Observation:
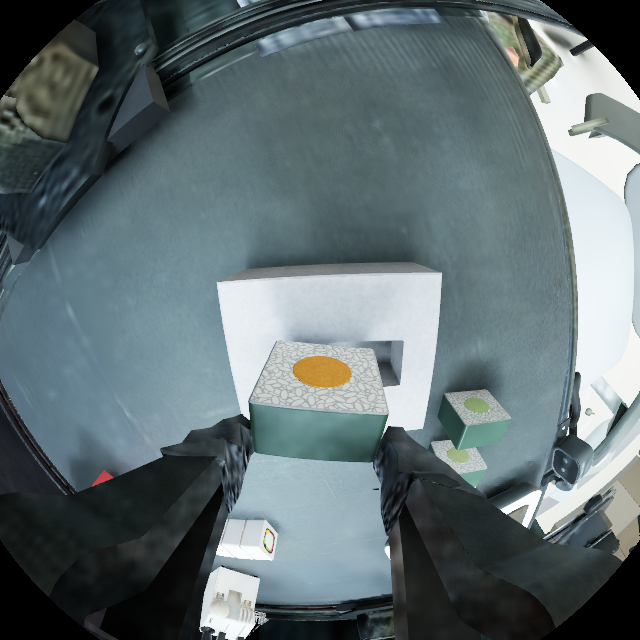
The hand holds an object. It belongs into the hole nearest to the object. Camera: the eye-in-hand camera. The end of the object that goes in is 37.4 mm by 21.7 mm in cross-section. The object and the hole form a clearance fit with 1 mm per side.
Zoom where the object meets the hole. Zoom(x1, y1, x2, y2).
zoom(170, 240, 480, 550)
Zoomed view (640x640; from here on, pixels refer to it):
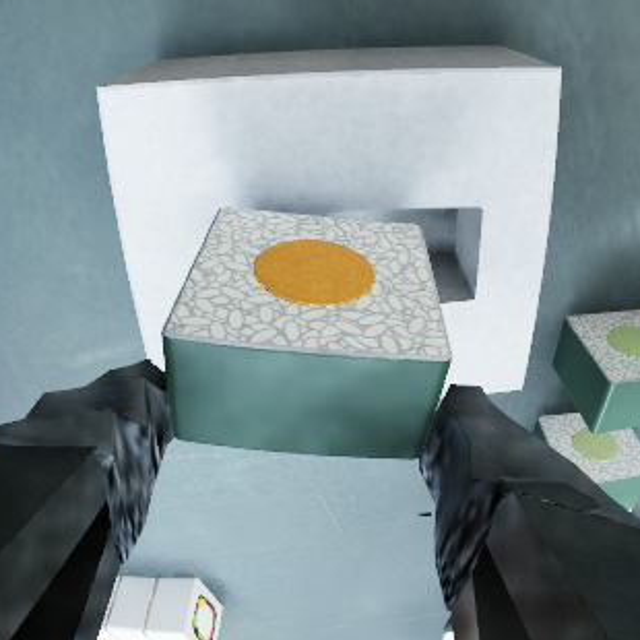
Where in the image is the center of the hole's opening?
(390, 260)
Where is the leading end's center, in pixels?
(315, 262)
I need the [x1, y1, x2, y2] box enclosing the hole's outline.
[294, 204, 483, 310]
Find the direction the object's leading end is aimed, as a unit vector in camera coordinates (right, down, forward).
[0.05, -0.37, 0.93]
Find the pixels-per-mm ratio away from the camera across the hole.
4.1
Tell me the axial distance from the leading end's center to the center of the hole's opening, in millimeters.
11.2
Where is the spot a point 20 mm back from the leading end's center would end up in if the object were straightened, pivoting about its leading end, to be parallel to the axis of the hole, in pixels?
(313, 322)
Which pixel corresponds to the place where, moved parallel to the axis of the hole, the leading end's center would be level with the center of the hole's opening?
(316, 237)
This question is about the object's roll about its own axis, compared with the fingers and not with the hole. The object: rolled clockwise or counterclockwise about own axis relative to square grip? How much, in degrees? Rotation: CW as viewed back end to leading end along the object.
2° counterclockwise
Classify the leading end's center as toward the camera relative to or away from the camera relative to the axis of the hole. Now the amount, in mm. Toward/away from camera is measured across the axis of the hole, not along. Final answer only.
7.2 mm toward
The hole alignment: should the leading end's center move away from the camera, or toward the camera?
Away
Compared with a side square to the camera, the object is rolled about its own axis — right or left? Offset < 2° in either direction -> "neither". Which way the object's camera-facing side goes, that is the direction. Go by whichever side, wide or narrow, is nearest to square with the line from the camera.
neither
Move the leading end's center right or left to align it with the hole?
Right
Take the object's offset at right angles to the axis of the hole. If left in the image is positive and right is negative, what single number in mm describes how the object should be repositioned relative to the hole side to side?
-14.9 mm
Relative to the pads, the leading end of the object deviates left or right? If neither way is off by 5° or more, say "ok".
ok
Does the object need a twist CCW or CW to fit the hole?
It needs a 7° twist CCW.
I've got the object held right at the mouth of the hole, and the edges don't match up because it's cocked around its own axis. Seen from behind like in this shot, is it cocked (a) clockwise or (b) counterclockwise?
a
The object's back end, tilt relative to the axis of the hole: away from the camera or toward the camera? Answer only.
Away
